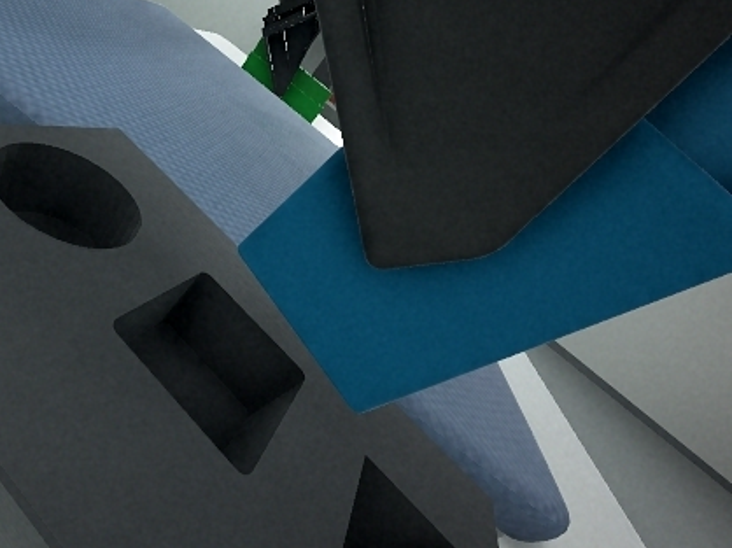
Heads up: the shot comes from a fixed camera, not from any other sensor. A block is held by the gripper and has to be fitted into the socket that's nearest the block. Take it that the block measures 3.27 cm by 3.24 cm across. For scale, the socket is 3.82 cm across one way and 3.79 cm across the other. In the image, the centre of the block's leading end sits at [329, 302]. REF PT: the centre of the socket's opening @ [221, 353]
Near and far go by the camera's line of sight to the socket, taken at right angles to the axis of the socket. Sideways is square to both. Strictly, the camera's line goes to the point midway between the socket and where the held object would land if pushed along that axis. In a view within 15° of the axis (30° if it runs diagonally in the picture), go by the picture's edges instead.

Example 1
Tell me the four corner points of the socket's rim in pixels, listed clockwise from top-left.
[107, 323], [205, 270], [307, 375], [246, 481]
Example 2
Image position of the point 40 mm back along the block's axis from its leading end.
[622, 114]
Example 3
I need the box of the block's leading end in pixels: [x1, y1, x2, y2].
[231, 227, 406, 419]
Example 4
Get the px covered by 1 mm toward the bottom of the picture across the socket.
4.6
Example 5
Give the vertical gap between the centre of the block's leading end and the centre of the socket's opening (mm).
23.6 mm
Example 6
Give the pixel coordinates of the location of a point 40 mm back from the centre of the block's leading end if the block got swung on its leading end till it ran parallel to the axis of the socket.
[592, 94]
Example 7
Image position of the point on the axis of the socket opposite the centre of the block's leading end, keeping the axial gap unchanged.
[296, 285]
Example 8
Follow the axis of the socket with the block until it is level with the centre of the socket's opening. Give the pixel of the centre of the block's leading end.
[250, 365]
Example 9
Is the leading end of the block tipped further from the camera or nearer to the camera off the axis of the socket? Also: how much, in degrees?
Further, 2°
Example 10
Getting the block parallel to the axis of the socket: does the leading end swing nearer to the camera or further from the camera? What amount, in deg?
Nearer, 2°
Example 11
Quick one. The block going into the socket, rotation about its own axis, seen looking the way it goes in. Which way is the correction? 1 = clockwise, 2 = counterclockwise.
2
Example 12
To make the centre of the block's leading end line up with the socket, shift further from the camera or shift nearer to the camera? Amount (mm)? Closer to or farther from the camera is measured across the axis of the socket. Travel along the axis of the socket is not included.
Nearer, 5.0 mm
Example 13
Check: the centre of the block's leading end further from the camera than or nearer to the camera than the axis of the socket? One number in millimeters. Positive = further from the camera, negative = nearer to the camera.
5.0
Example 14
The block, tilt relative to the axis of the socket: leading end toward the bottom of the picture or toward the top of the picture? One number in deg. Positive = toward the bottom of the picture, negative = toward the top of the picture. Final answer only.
-5
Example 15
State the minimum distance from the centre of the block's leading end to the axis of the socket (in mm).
7.9 mm
